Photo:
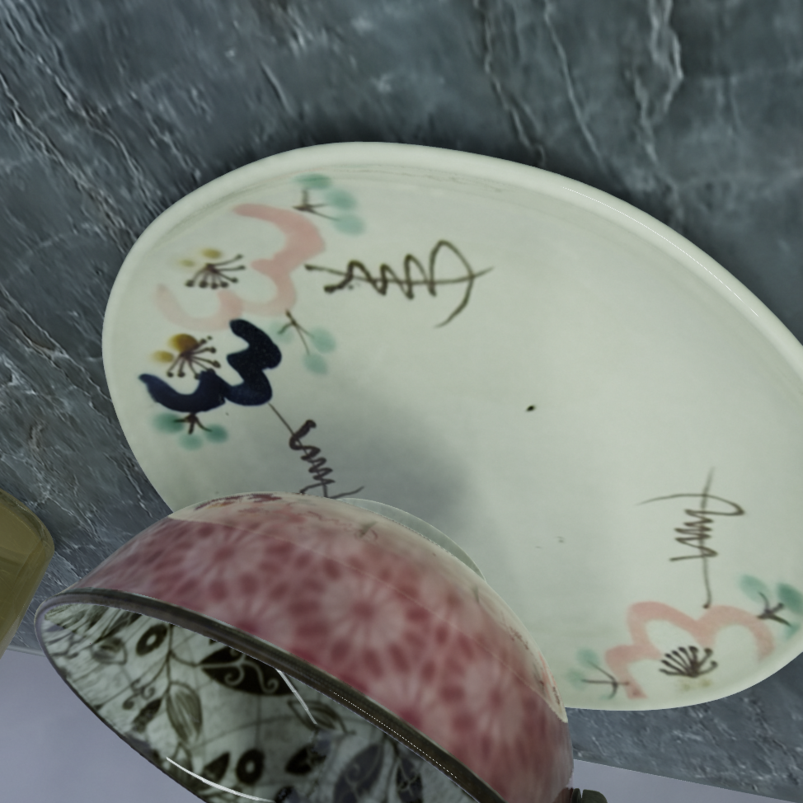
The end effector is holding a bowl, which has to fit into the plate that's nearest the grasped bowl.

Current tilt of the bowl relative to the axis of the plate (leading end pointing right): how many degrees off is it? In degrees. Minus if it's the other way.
+5
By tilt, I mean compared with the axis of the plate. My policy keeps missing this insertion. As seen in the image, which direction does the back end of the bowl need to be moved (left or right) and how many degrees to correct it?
Right, 5 degrees
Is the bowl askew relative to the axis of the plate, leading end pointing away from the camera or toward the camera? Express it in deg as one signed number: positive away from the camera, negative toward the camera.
-4
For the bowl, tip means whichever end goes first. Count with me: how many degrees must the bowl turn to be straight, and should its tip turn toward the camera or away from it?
4 degrees, away from the camera.
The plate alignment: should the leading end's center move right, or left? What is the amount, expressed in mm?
Right, 2 mm
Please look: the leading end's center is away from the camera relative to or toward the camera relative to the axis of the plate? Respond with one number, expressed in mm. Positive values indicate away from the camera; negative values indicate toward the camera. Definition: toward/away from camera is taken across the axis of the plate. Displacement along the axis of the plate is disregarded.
-8
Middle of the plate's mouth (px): (436, 498)
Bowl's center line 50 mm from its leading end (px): (294, 755)
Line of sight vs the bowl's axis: 62°
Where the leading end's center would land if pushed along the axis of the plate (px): (435, 476)
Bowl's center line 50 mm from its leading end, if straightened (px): (315, 760)
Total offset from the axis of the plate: 9 mm
